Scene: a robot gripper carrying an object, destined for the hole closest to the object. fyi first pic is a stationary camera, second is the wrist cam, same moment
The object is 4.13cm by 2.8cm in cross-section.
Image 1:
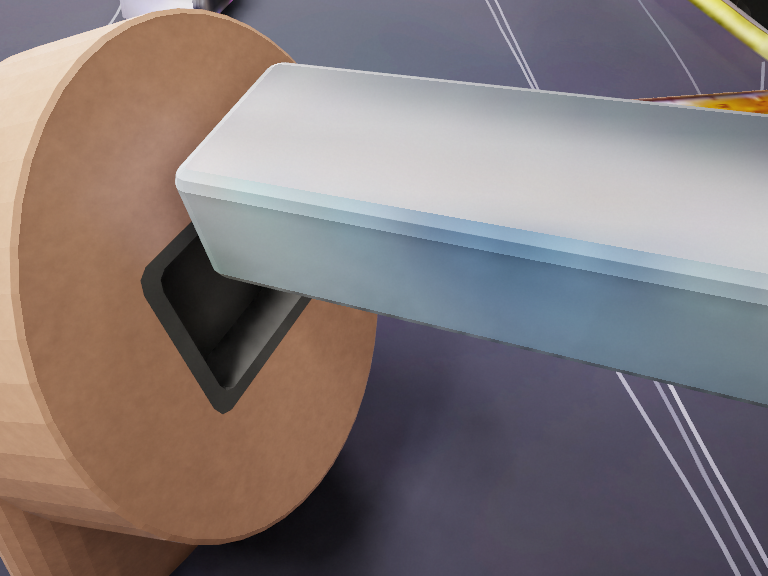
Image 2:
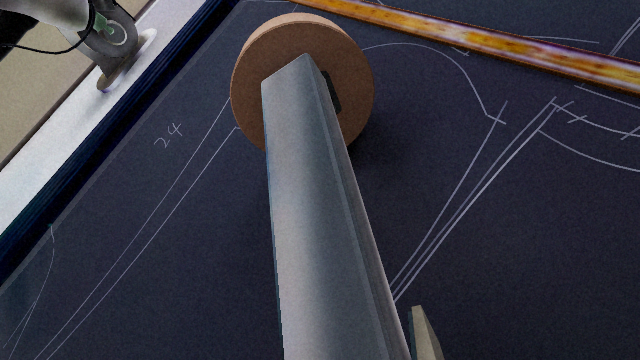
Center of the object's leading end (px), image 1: (241, 166)
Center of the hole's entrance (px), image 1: (247, 275)
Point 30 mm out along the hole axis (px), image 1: (355, 268)
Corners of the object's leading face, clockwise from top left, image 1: (270, 60), (299, 158), (211, 274), (165, 175)
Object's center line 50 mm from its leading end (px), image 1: (462, 204)
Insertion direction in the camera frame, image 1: [-0.86, 0.04, 0.51]
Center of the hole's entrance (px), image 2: (305, 105)
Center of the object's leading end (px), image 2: (293, 80)
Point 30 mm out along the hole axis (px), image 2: (308, 122)
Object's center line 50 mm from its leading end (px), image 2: (302, 128)
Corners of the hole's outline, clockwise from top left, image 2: (270, 100), (322, 74), (337, 110), (289, 131)
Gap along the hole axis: 11.7 mm
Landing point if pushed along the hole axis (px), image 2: (292, 74)
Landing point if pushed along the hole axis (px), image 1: (199, 172)

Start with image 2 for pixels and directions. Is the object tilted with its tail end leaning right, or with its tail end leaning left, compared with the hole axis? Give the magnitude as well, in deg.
Right, 1°

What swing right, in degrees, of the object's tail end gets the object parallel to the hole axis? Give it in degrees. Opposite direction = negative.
-1

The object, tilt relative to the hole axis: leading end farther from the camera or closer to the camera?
Closer

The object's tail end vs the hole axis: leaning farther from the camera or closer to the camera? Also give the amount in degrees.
Farther, 16°

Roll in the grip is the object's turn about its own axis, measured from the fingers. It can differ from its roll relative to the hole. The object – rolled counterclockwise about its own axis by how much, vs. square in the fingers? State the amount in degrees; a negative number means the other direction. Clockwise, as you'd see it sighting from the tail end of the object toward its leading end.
-2

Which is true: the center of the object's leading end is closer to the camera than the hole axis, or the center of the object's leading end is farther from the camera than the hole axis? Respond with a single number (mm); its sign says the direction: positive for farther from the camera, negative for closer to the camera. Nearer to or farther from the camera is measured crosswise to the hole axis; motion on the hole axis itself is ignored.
-26.2

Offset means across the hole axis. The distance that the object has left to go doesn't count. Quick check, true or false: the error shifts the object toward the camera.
True

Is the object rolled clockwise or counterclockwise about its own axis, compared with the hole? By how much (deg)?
Counterclockwise, 9°

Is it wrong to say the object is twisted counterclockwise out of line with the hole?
No

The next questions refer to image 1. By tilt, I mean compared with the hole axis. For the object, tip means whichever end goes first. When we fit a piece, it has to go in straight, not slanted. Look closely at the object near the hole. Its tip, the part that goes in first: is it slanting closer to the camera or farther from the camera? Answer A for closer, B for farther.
A

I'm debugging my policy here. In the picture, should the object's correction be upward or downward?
Downward

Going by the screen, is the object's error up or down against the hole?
The error is up on the screen.

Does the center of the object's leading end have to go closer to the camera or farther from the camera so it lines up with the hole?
Farther

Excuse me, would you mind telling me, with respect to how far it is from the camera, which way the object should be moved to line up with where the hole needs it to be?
Farther from the camera
